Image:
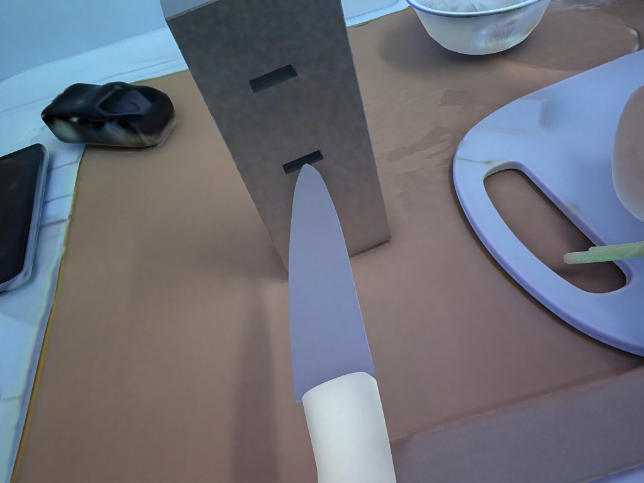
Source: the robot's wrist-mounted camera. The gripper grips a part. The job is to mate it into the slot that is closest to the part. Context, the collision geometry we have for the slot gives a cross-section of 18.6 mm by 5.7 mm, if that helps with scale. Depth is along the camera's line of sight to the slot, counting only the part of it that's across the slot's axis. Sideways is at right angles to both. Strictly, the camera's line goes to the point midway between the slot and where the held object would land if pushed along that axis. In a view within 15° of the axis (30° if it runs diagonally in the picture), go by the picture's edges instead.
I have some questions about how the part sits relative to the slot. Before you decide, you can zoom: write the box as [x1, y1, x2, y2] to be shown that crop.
[220, 100, 380, 260]
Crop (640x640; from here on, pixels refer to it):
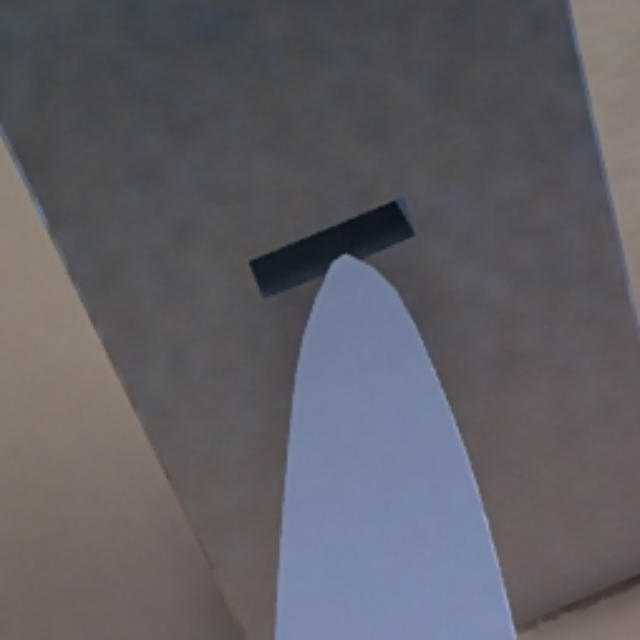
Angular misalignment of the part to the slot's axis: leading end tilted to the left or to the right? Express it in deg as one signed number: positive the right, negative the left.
12
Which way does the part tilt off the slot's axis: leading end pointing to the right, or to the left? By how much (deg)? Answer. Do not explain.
Right, 12°
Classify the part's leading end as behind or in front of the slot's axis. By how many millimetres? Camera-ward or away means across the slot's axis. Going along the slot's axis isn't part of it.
In front, 10.0 mm
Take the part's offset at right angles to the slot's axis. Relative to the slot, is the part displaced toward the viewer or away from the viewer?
Toward the viewer
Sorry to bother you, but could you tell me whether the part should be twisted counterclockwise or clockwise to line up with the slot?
Clockwise
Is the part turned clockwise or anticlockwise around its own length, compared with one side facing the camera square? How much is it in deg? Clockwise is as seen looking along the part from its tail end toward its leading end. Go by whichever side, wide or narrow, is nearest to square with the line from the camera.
Anticlockwise, 19°
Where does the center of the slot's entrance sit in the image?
(333, 249)
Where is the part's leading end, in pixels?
(342, 258)
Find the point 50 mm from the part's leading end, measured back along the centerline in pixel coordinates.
(389, 600)
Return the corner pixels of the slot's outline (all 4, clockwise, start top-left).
(248, 261), (403, 196), (416, 236), (263, 300)
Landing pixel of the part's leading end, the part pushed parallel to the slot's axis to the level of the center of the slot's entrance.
(301, 180)
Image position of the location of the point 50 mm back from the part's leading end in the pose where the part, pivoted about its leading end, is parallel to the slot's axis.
(514, 579)
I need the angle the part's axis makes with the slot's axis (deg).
12°
